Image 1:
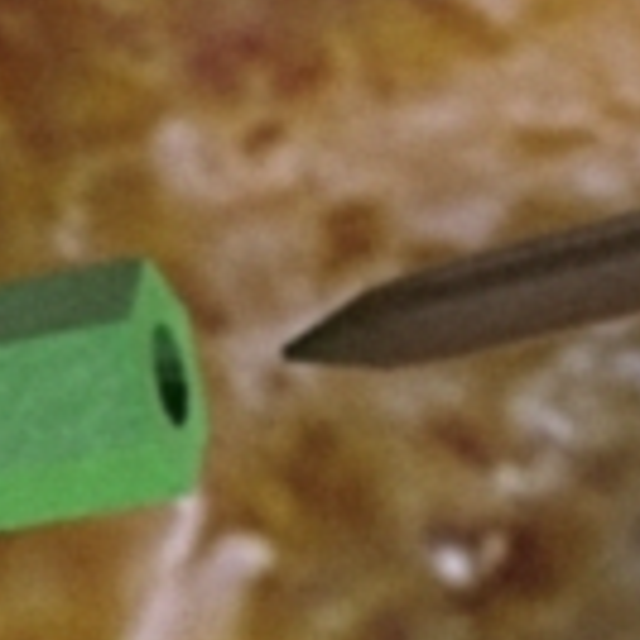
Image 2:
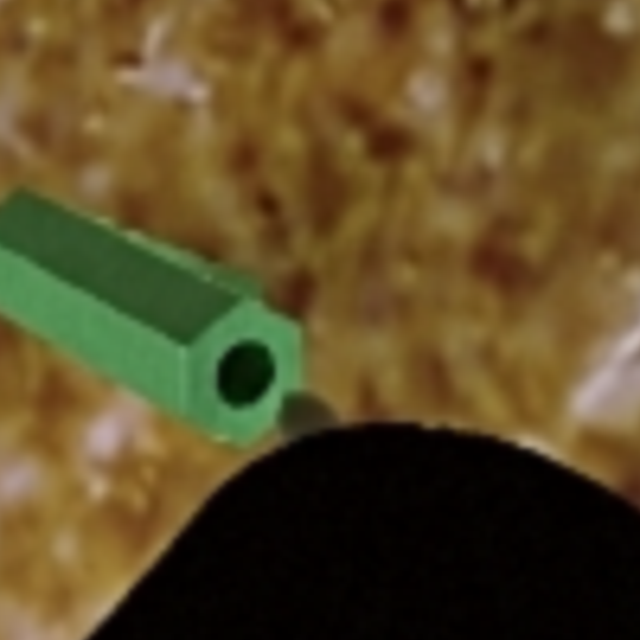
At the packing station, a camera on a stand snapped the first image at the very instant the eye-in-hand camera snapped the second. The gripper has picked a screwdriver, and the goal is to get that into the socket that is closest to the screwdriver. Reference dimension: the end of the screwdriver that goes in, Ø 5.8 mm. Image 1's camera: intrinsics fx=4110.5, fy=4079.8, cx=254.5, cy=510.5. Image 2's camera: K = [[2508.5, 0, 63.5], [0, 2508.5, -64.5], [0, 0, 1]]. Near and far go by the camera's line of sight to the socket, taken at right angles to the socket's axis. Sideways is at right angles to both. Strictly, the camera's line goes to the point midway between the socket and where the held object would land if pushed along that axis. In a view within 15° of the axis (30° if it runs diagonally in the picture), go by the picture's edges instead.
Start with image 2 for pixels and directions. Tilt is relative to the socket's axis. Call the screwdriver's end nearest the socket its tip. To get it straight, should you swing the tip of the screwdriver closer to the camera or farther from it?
closer
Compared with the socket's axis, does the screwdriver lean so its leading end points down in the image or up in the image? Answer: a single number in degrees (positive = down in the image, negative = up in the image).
-9
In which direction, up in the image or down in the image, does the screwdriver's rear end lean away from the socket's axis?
down
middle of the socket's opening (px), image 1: x=170, y=375
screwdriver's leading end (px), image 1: x=286, y=353
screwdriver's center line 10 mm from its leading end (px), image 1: x=425, y=317
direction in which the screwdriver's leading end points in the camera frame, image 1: [-0.79, 0.18, 0.59]
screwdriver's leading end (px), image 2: x=287, y=397
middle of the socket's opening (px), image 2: x=245, y=374
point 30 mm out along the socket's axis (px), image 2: x=440, y=479
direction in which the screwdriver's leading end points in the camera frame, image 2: [-0.11, -0.10, 0.99]
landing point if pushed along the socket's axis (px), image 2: x=245, y=374
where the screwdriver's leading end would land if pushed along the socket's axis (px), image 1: x=170, y=376
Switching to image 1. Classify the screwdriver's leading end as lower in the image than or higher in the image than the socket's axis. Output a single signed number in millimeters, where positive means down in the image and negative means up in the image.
0
